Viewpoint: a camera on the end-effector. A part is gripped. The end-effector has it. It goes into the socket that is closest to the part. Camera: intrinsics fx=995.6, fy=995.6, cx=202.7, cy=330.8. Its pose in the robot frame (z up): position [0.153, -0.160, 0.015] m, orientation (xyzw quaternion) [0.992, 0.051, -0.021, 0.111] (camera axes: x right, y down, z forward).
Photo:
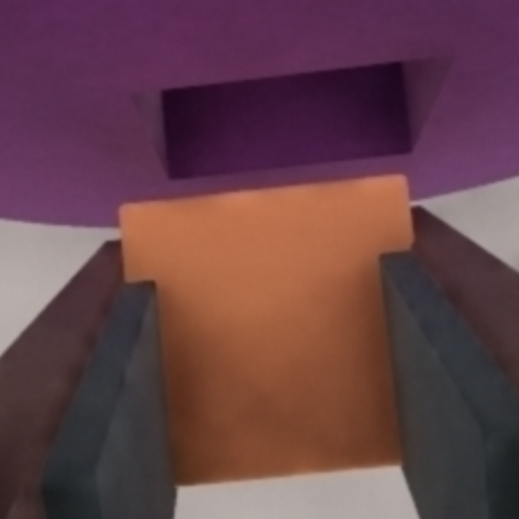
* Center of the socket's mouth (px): (290, 127)
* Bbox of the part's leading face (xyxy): [117, 171, 406, 257]
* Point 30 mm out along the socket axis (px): (319, 409)
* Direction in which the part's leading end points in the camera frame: [-0.10, -0.99, 0.10]
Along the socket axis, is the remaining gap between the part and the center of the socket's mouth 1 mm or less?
No
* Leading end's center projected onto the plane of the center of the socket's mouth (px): (252, 143)
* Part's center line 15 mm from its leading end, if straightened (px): (274, 356)
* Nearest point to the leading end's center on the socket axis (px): (298, 208)
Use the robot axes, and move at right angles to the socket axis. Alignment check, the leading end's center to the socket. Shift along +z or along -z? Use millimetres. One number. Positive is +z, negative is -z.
4
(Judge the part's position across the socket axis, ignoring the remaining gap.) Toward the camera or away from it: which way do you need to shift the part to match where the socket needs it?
Toward
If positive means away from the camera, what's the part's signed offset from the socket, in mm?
+4 mm
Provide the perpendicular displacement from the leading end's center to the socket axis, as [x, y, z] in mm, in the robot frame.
[3.8, 2.1, 3.9]
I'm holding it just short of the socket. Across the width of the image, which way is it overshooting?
To the left.
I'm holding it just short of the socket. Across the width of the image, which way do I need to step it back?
To the right.
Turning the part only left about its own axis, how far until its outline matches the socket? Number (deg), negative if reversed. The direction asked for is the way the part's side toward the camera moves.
2
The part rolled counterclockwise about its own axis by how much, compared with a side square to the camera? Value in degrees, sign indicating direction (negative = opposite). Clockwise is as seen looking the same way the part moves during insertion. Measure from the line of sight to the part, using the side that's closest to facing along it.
-2
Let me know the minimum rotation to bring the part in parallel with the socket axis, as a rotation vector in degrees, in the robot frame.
[0, 0, 0]
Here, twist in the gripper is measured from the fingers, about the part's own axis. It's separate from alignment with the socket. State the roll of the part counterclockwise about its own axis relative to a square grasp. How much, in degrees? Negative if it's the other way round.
-2
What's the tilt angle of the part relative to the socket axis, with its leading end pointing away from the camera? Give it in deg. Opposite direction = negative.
0
